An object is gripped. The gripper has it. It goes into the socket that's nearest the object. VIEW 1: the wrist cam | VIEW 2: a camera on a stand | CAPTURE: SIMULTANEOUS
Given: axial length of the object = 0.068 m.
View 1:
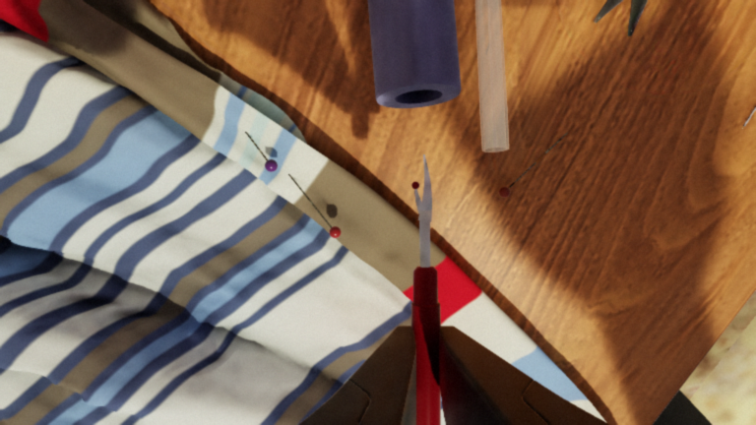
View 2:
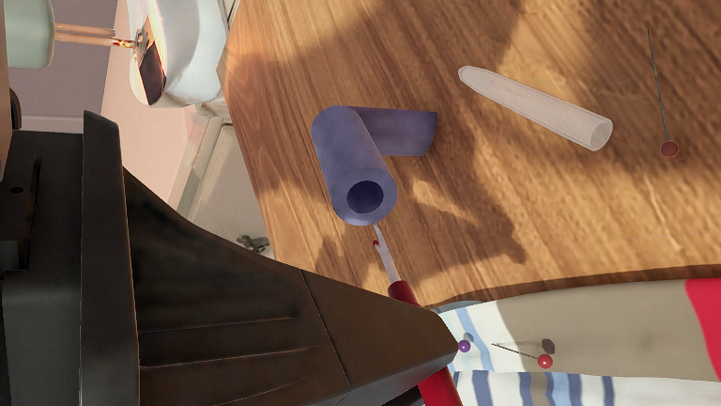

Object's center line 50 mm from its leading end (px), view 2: (426, 357)
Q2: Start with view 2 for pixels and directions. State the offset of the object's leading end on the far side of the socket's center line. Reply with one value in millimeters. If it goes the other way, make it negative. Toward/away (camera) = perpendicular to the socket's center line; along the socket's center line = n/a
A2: -0.9
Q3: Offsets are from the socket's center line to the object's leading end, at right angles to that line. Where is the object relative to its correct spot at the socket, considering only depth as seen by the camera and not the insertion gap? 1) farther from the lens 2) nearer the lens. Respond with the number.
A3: 2
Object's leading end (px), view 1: (424, 154)
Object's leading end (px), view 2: (372, 220)
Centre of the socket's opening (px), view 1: (418, 97)
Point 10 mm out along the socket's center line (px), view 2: (372, 214)
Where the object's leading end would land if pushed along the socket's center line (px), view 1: (420, 95)
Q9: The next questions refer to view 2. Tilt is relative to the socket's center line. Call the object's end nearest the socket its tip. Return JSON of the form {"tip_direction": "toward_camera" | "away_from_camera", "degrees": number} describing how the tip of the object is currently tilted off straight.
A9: {"tip_direction": "toward_camera", "degrees": 4}
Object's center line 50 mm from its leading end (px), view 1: (426, 356)
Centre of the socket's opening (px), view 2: (365, 197)
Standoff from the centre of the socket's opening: 14.4 mm
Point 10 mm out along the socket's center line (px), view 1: (421, 137)
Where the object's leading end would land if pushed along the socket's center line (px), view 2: (362, 196)
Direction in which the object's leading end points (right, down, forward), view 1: [-0.01, -1.00, -0.03]
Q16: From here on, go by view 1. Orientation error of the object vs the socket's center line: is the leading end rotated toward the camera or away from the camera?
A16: Toward
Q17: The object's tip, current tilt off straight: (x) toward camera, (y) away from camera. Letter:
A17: x
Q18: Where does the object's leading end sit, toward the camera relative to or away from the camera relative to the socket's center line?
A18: Toward
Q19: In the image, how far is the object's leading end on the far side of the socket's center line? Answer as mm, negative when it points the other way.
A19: -0.9
